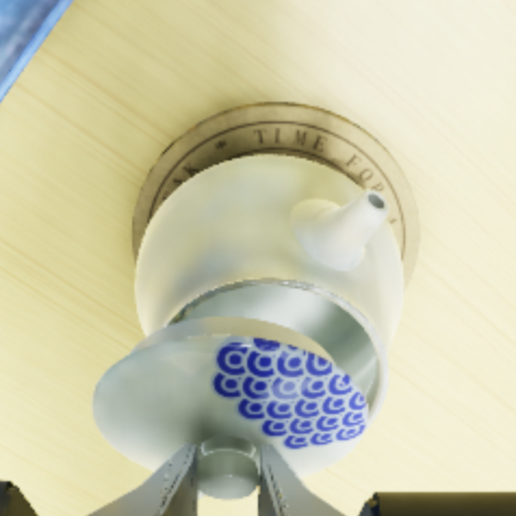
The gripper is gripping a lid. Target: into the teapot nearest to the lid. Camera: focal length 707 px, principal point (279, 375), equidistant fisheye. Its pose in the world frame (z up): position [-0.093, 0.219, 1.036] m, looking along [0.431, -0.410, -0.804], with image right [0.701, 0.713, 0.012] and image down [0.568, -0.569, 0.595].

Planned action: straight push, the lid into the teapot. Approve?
Not yet. Tilt the lid's rear end 18 deg toward the viewer, pivoting on its leading end. Move the lid 9.5 mm to the right and 9.3 mm away from the viewer. Then guide it straight in.
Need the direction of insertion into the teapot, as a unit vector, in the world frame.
[0.00, 0.00, -1.00]
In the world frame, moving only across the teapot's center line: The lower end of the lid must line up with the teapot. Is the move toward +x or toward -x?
+x
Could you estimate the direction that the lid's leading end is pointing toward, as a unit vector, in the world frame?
[-0.21, 0.23, -0.95]
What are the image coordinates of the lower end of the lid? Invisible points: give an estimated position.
(231, 382)
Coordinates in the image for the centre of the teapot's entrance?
(269, 385)
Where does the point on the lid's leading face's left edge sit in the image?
(124, 379)
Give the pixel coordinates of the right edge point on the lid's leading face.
(339, 386)
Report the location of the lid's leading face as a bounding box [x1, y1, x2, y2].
[124, 312, 339, 437]
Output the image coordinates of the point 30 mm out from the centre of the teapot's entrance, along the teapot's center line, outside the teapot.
(269, 465)
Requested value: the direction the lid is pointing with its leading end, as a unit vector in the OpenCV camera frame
[0.00, -0.82, 0.58]
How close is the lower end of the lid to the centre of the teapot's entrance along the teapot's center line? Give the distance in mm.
11.8 mm
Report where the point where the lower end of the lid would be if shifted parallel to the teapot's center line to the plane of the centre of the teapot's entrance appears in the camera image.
(233, 354)
